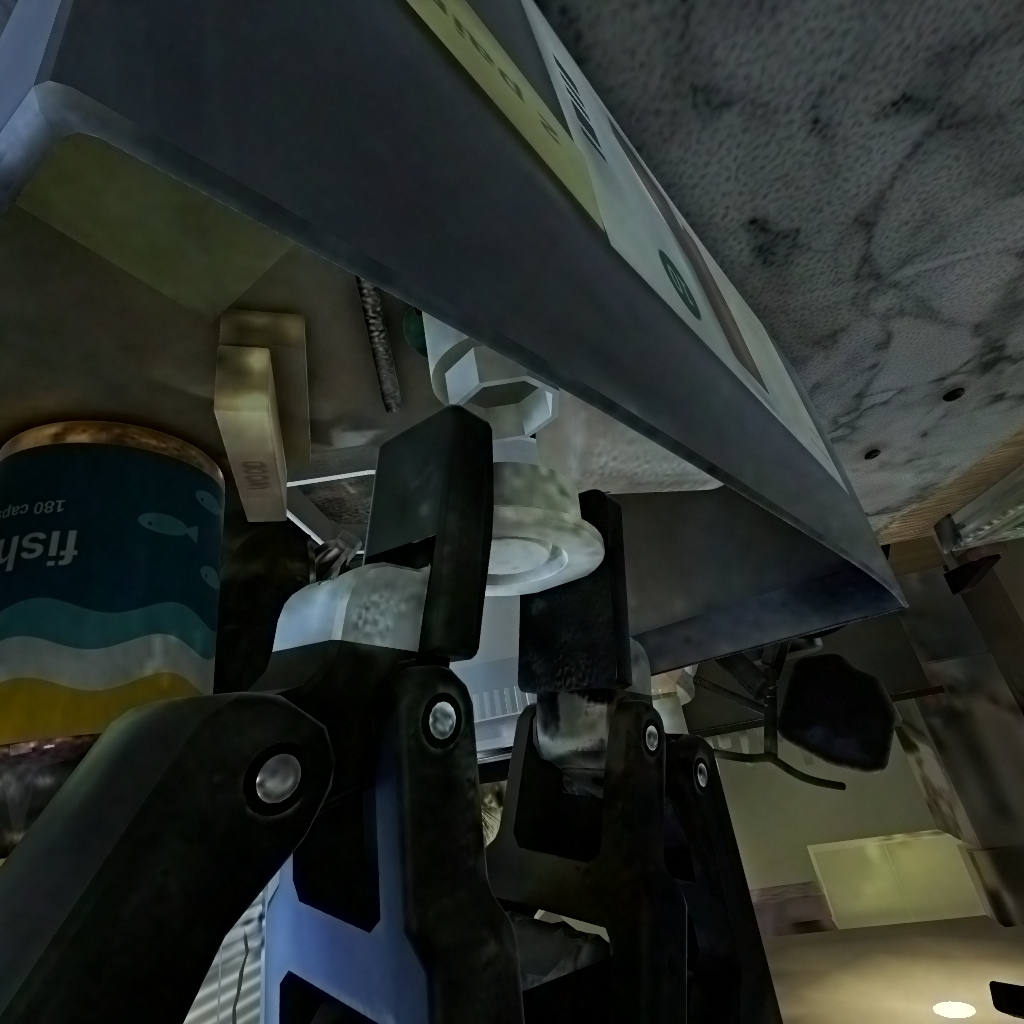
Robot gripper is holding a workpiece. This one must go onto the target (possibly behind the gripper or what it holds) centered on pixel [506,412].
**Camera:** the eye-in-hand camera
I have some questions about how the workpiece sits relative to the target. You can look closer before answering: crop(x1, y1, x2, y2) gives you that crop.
crop(390, 330, 660, 600)
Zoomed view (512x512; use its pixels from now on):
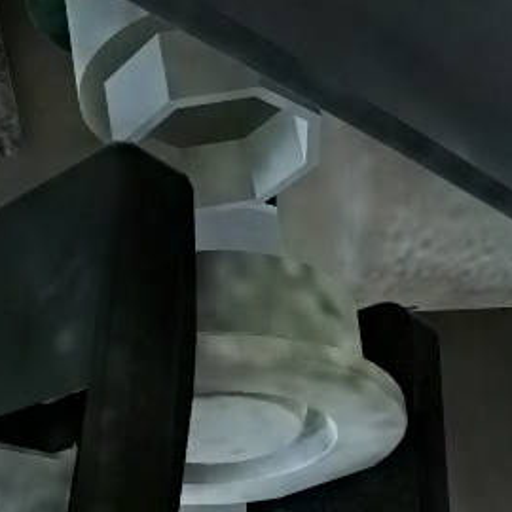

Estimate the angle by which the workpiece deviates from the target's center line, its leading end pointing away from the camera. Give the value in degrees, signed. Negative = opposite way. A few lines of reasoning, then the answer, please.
Leading end at (211, 326)
10 mm back along its center line: (215, 421)
If it were straight, that would be at (228, 421)
The difference has a component of 2.2 px toward the camera
At about 3.73 px/mm, that's 2.2 / 3.73 = 0.6 mm
Its rear end leans asin(0.6 / 10) = 3° that way, so its leading end points away from the camera
Answer: 3

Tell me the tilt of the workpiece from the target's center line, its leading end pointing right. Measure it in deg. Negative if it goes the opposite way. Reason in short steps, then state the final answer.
Leading end at (211, 326)
10 mm back along its center line: (215, 421)
If it were straight, that would be at (228, 421)
The difference has a component of 12.3 px left
At about 10.7 px/mm, that's 12.3 / 10.7 = 1.1 mm
Its rear end leans asin(1.1 / 10) = 6° that way, so its leading end points right
Answer: 6

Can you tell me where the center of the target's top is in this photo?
(220, 157)

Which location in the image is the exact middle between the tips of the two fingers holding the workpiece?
(230, 262)

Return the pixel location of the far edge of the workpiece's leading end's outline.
(224, 388)

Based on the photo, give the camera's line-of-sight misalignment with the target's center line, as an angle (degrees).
56 degrees

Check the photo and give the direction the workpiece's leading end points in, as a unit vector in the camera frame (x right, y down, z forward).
[-0.05, -0.89, 0.46]

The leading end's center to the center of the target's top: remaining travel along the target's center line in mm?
19.8 mm

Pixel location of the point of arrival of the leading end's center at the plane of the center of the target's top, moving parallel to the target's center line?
(182, 159)

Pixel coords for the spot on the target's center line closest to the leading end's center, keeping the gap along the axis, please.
(252, 323)
